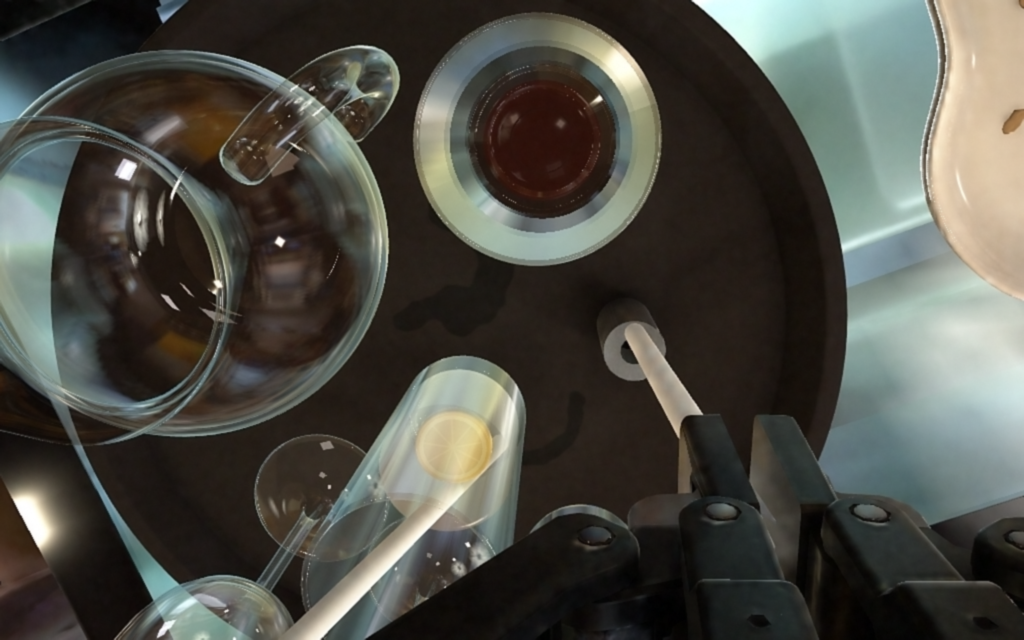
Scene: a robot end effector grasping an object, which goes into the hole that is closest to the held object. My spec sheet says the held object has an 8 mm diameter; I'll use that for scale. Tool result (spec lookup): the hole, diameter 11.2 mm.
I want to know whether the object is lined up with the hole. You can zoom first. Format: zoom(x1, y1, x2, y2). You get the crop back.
zoom(590, 270, 710, 390)
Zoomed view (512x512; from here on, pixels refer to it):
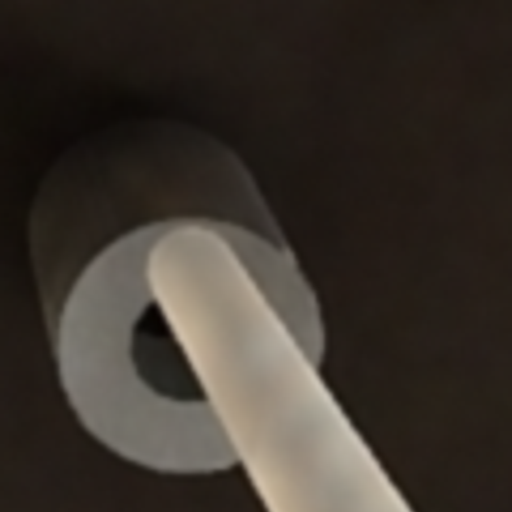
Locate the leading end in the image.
(190, 269)
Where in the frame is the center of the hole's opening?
(189, 346)
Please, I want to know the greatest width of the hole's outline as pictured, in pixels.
118
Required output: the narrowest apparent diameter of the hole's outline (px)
112
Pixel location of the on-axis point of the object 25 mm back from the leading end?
(219, 318)
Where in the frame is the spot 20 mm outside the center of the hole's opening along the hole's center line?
(210, 401)
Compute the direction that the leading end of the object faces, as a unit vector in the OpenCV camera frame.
[0.04, -0.15, 0.99]
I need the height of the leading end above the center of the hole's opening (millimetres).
7
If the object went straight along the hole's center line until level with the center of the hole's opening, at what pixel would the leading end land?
(183, 252)
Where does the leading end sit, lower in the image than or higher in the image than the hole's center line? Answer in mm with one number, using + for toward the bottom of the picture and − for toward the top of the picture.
-9
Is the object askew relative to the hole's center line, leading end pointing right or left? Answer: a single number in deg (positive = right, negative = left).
0
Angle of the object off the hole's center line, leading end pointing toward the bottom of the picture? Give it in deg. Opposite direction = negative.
4
